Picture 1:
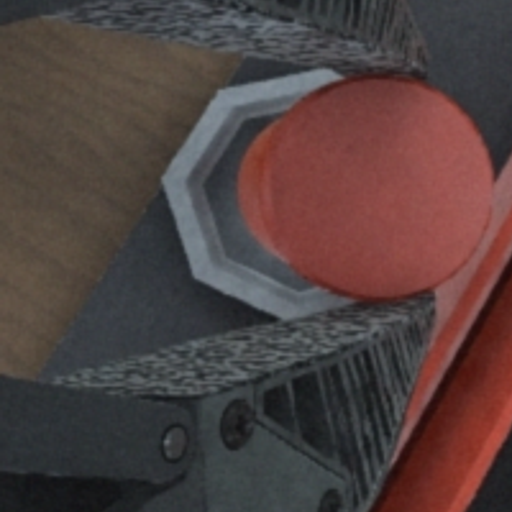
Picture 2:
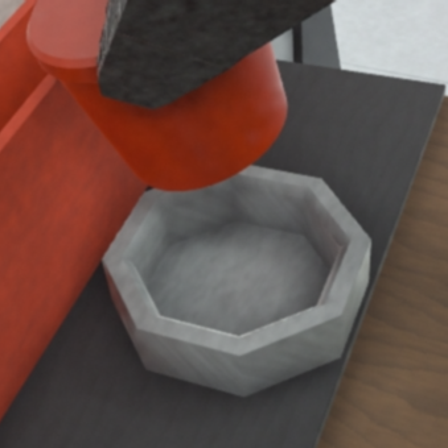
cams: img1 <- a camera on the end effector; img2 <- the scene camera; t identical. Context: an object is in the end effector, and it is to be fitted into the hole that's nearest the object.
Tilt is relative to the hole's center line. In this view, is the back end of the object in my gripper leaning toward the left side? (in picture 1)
No
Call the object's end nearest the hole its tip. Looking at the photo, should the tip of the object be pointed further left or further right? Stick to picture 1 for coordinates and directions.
It should be pointed further right.
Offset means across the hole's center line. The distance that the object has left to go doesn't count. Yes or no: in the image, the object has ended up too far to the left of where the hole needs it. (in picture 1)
No
